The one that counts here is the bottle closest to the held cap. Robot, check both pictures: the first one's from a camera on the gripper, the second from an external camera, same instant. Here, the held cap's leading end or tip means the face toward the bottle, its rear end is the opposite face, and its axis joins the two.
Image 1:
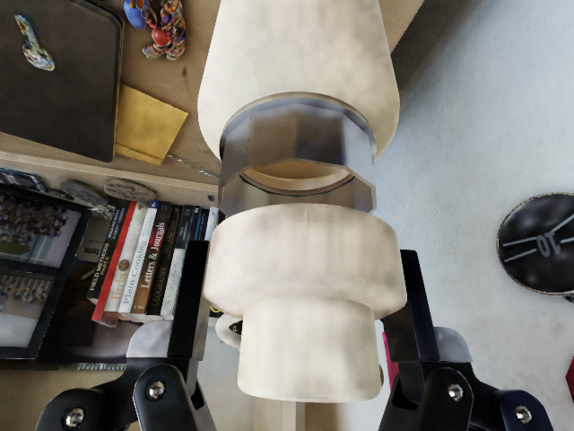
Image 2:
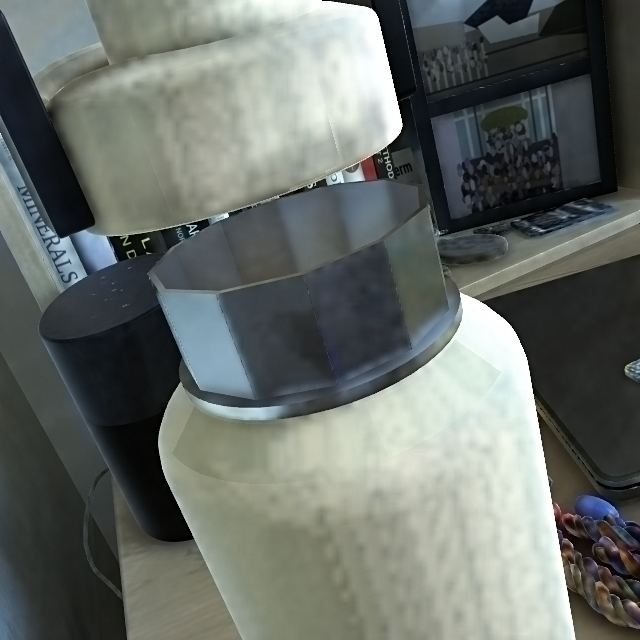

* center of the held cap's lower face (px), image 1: (303, 244)
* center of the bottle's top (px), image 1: (295, 208)
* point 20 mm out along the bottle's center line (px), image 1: (295, 255)
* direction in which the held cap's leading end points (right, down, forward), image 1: [0.03, -0.90, 0.44]
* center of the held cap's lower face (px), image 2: (243, 174)
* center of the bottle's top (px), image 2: (286, 229)
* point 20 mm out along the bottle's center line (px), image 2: (258, 139)
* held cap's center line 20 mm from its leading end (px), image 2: (212, 79)
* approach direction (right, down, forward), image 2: [0.27, 0.87, 0.41]
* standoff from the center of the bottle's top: 13.7 mm
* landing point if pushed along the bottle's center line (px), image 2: (263, 232)
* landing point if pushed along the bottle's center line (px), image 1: (303, 214)
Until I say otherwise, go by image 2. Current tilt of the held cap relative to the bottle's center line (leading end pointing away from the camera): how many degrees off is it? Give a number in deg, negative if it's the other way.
-1
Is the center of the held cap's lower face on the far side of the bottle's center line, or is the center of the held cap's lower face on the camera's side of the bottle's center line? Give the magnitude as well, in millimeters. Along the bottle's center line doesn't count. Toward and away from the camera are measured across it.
3.2 mm to the far side
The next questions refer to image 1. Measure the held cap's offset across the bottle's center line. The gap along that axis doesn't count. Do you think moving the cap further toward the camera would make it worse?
No
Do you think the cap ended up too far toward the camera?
No
